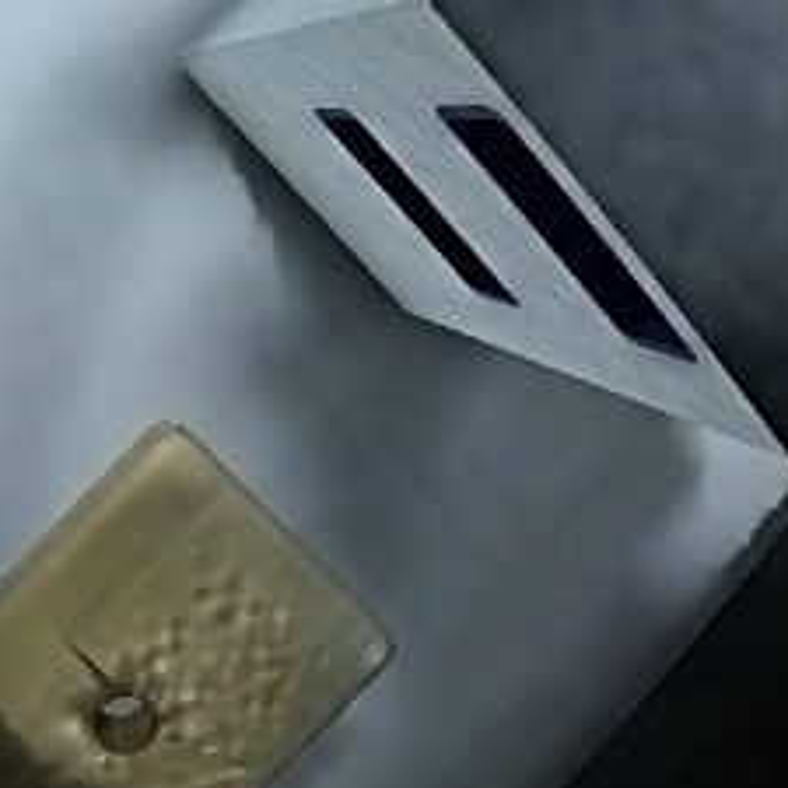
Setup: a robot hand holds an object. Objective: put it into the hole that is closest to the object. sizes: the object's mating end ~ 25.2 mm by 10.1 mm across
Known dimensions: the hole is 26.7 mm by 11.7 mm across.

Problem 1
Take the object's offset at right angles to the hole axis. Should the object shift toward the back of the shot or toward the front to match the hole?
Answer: Toward the back
